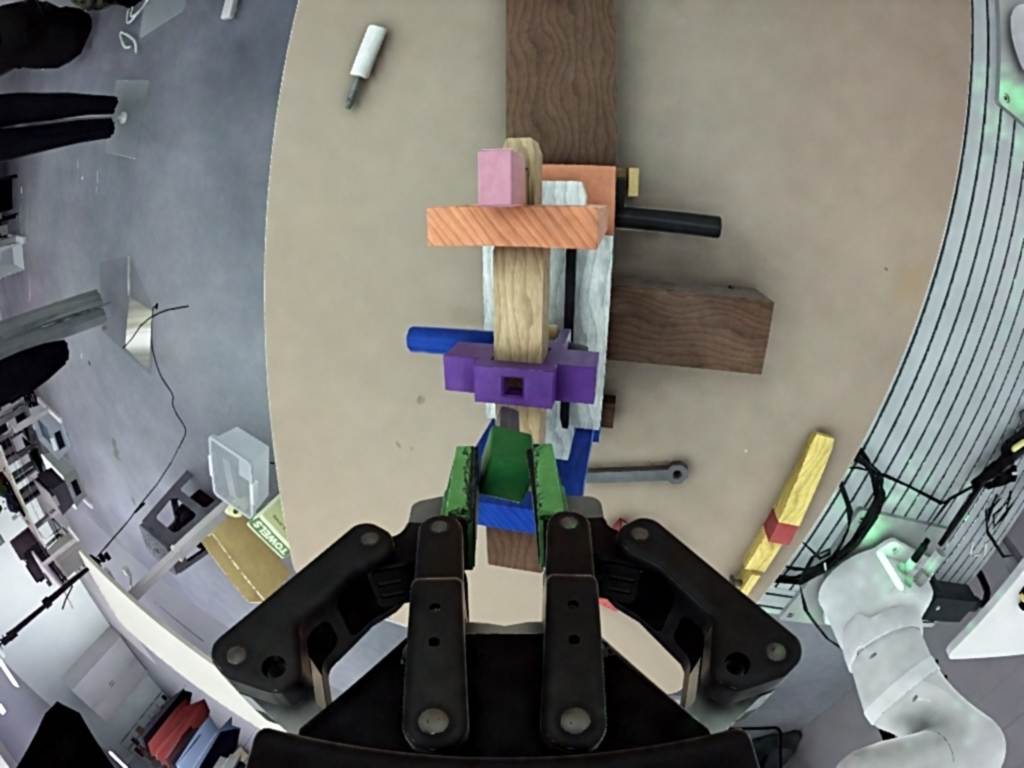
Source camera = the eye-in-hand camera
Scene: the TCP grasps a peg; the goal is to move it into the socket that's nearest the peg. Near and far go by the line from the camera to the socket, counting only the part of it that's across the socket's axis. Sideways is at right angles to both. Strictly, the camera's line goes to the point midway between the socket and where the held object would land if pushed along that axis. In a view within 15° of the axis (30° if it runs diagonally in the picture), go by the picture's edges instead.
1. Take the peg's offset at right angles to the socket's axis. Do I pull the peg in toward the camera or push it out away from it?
Pull it in toward the camera, 7 mm.
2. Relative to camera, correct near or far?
Near
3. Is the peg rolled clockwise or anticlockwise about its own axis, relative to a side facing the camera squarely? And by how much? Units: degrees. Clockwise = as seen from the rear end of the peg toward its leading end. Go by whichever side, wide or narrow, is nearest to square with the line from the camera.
16° clockwise
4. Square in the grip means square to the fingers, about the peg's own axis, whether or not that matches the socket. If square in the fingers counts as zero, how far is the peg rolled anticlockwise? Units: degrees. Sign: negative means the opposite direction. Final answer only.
-16
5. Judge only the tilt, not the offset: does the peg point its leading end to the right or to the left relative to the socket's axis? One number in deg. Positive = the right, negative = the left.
-12
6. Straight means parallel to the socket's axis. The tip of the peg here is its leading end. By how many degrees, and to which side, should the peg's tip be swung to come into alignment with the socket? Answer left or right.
12 degrees, right
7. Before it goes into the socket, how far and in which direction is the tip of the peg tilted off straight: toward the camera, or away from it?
7° away from the camera
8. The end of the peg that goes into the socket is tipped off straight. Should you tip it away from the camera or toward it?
toward
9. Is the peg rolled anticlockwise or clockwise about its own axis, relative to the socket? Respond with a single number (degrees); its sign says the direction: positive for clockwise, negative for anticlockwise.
17
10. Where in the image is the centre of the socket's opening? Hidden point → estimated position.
(512, 387)
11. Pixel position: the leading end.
(507, 412)
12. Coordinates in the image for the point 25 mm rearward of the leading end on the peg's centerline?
(507, 441)
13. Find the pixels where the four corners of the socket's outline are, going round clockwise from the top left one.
(502, 376), (522, 378), (522, 397), (502, 395)
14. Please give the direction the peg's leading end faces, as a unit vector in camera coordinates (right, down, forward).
[-0.01, -0.40, 0.92]
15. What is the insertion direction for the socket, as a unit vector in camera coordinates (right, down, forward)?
[0.23, -0.39, 0.89]
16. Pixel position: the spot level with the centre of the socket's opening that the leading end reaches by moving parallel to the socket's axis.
(512, 402)
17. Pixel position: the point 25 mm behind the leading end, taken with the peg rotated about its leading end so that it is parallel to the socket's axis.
(491, 441)
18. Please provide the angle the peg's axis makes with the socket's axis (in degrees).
14
